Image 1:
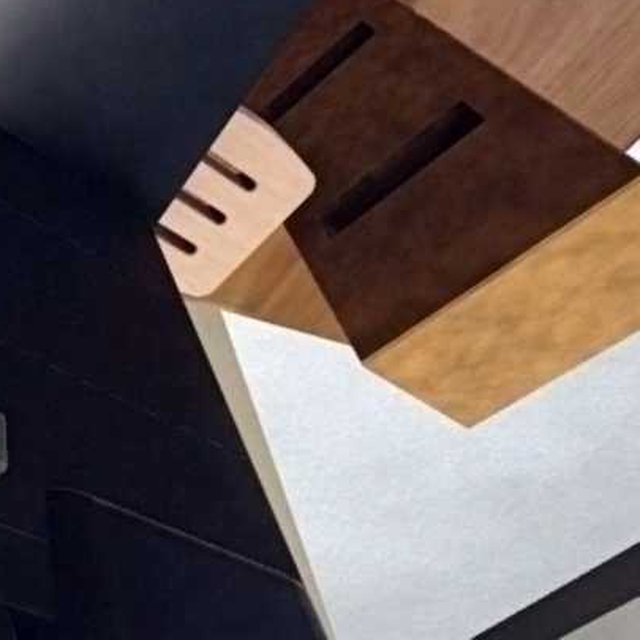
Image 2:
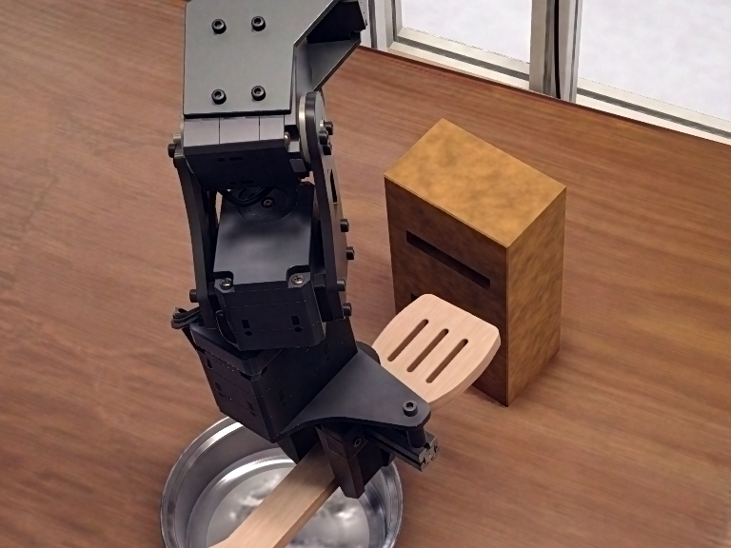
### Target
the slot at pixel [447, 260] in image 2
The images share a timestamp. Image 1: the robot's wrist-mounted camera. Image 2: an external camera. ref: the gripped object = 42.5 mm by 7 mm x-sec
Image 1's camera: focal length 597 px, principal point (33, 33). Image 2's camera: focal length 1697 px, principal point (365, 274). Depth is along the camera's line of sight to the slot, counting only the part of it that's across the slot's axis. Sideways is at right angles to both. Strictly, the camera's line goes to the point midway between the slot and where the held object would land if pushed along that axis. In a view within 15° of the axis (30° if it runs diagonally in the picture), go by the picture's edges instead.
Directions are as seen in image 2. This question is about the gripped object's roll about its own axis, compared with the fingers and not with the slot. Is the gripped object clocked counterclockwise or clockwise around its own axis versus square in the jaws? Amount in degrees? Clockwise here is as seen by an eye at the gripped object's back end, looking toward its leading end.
0°

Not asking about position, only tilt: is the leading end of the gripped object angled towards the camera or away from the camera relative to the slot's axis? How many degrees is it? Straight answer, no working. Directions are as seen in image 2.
towards, 1°

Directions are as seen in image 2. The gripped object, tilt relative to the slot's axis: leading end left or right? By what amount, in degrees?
left, 1°

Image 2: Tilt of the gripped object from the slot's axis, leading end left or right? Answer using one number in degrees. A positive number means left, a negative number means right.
1

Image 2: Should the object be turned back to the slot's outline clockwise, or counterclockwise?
clockwise

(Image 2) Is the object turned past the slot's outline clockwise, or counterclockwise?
counterclockwise

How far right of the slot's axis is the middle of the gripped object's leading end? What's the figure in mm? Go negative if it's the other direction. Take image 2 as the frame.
20

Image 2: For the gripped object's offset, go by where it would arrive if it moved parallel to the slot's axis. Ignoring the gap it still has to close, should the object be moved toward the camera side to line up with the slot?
No

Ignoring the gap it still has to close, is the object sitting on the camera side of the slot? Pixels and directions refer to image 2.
Yes
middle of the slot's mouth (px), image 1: (394, 171)
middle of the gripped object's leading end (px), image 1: (254, 234)
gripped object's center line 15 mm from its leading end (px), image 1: (206, 203)
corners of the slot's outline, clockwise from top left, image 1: (315, 215), (461, 99), (486, 119), (330, 239)
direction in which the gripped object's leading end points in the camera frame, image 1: [0.79, 0.55, 0.27]
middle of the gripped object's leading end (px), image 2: (465, 315)
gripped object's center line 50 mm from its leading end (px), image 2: (385, 402)
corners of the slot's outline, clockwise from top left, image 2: (406, 229), (490, 279), (490, 291), (406, 241)
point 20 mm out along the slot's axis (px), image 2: (417, 291)
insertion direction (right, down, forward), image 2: [0.64, -0.63, 0.44]
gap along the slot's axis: 24 mm
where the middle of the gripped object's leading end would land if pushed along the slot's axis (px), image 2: (502, 276)
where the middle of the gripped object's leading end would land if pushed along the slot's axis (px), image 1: (324, 279)
